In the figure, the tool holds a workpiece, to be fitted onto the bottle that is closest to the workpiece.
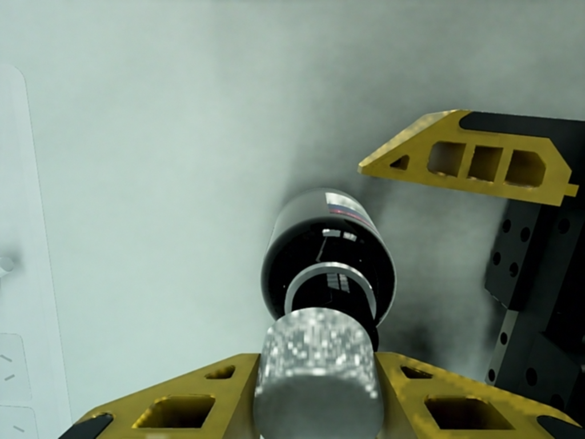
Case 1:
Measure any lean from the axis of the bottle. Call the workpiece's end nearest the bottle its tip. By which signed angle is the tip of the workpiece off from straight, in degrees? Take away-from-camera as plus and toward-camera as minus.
-9°
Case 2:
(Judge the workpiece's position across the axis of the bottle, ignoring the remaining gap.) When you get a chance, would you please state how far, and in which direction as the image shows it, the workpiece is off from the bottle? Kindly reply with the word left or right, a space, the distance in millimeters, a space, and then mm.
left 4.4 mm
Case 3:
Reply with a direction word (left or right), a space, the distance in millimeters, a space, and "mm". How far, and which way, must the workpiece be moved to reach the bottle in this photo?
right 4.4 mm
